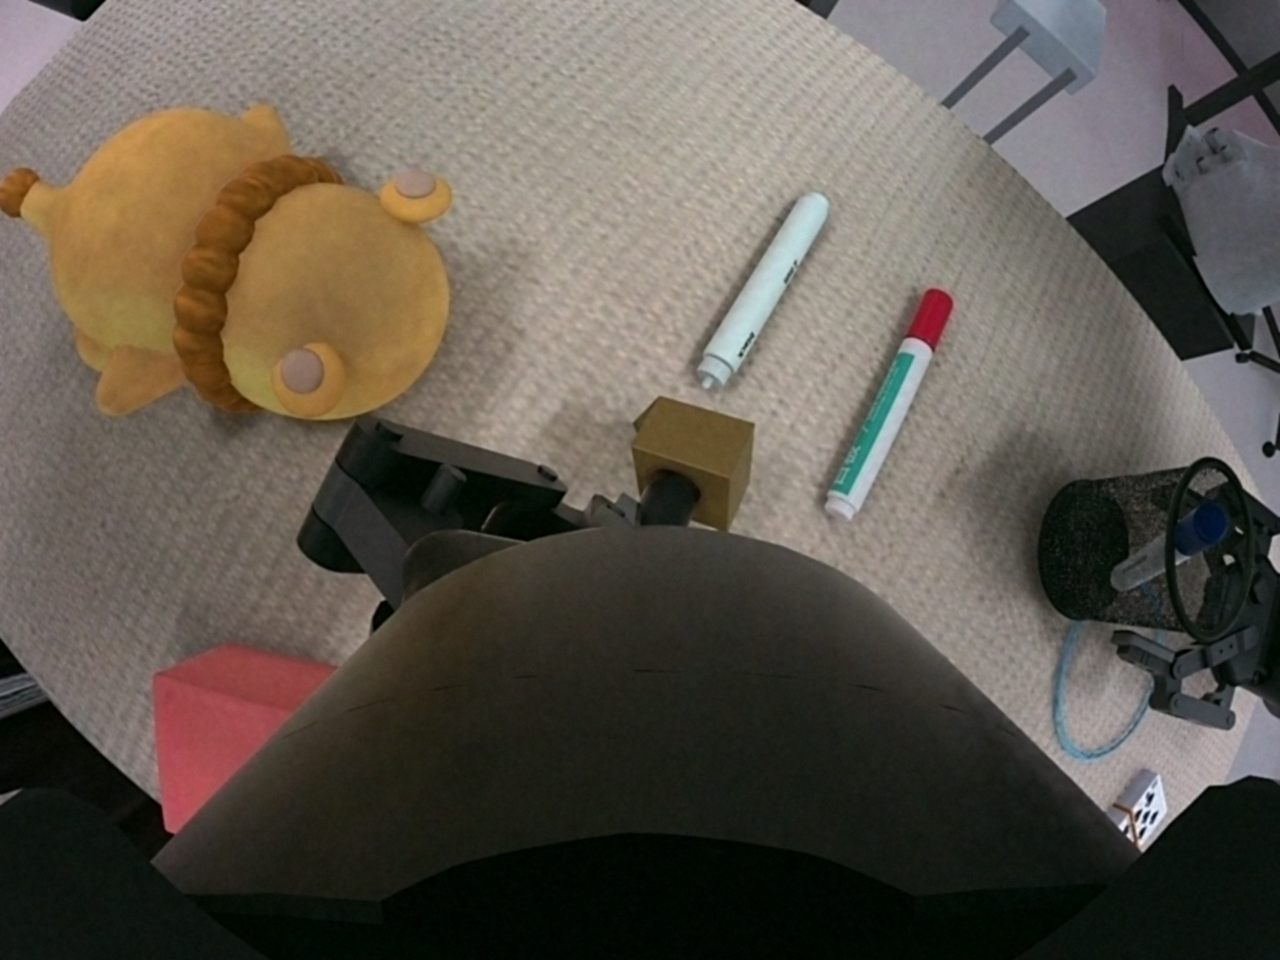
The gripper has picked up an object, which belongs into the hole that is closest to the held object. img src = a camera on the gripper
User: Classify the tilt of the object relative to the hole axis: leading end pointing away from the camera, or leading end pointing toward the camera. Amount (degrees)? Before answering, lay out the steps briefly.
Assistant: If it were straight, the object would be seen about 62° from end-on
It's seen about 35° from end-on
Its rear end leans 62 - 35 = 27° toward the camera, so its leading end points away from the camera
Answer: 27 degrees away
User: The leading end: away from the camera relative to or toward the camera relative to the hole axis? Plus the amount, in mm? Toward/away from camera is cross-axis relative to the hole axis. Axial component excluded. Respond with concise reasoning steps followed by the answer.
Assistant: Leading end at [669, 499], hole at [675, 486]
Gap along the axis ≈ 5.0 mm
Pushed straight in, it lands at [675, 487]
Its miss has a component of 0.4 px away from the camera
Scale that way ≈ 1.48 px/mm
Offset = 0.4 / 1.48 = 0.3 mm
Answer: 0.3 mm away
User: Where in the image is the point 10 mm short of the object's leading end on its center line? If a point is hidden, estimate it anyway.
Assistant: [662, 515]
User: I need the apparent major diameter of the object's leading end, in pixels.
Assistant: 53
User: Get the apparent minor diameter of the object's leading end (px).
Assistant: 43
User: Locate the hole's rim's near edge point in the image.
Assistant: [681, 473]
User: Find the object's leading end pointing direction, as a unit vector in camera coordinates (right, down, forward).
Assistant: [0.26, -0.50, 0.83]
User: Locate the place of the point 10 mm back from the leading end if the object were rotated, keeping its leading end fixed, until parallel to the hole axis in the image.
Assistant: [657, 523]
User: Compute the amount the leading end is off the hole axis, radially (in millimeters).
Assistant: 0.3
